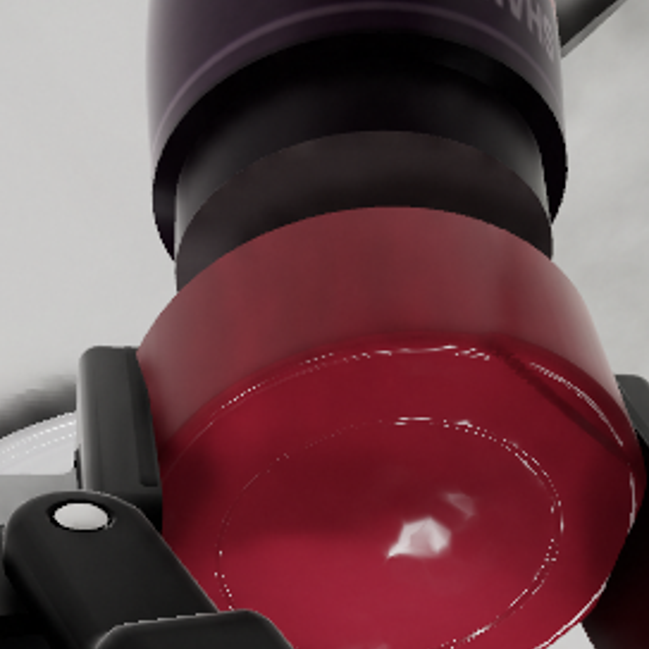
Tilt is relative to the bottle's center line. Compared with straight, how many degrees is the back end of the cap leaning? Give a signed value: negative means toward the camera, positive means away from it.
-12°

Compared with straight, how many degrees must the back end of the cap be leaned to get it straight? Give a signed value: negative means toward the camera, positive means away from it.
+12°

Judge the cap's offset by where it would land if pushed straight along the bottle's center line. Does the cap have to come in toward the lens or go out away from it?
out

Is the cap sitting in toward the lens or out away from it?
in

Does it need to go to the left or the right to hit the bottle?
right

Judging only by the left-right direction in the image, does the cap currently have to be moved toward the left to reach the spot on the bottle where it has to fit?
No

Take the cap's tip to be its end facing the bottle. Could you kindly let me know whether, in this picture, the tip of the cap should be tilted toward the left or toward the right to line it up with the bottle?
The tip should be tilted toward the right.

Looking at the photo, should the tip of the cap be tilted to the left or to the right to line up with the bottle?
To the right.

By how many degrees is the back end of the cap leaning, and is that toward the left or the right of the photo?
5°, toward the right.
